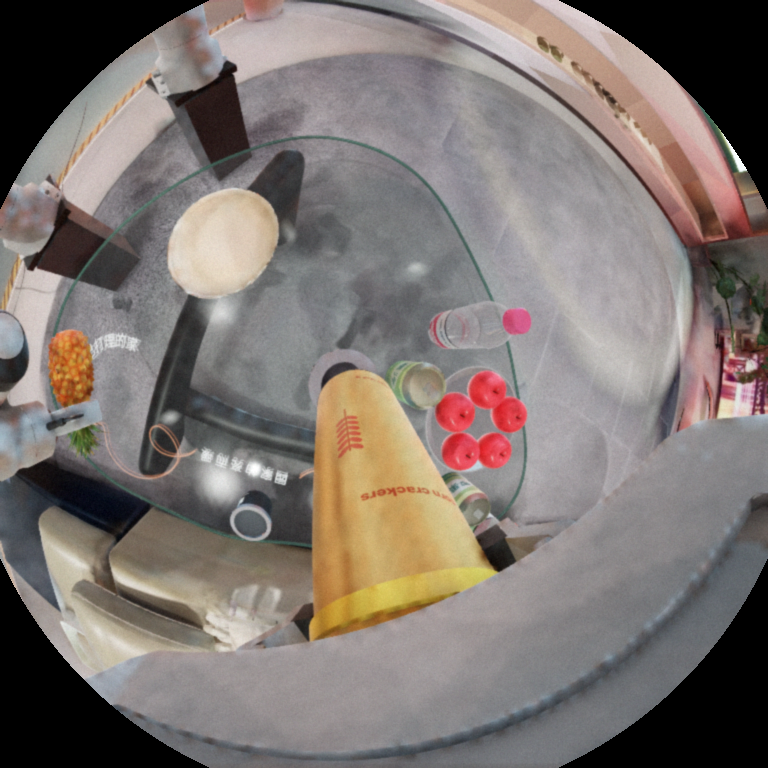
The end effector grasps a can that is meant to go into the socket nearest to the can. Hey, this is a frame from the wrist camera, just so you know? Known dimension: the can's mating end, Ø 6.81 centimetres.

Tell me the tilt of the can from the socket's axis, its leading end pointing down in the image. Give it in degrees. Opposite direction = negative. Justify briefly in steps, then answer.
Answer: Leading end at [356, 405]
50 mm back along its center line: [362, 433]
If it were straight, that would be at [366, 418]
The difference has a component of 15.6 px down in the image
At about 1.35 px/mm, that's 15.6 / 1.35 = 11.6 mm
Its rear end leans asin(11.6 / 50) = 13° that way, so its leading end points up in the image
Answer: -13

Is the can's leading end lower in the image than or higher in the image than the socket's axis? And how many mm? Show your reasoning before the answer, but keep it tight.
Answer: Leading end at [356, 405], socket at [345, 386]
Gap along the axis ≈ 184.4 mm
Pushed straight in, it lands at [337, 383]
Its miss has a component of 2.6 px up in the image
Scale that way ≈ 0.66 px/mm
Offset = 2.6 / 0.66 = 3.9 mm
Answer: 3.9 mm higher

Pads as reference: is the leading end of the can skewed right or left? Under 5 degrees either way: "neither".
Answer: neither

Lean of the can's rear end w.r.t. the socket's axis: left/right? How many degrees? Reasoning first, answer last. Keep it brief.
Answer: Leading end at [356, 405]
50 mm back along its center line: [362, 433]
If it were straight, that would be at [366, 418]
The difference has a component of 4.0 px left
At about 1.37 px/mm, that's 4.0 / 1.37 = 2.9 mm
Its rear end leans asin(2.9 / 50) = 3° that way, so its leading end points right
Answer: 3 degrees left

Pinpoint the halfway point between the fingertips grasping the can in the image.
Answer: [405, 585]

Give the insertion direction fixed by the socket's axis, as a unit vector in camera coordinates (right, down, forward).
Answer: [-0.24, -0.11, 0.96]

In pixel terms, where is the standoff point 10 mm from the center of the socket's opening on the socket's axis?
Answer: [345, 386]

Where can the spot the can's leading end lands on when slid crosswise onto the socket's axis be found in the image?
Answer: [368, 409]
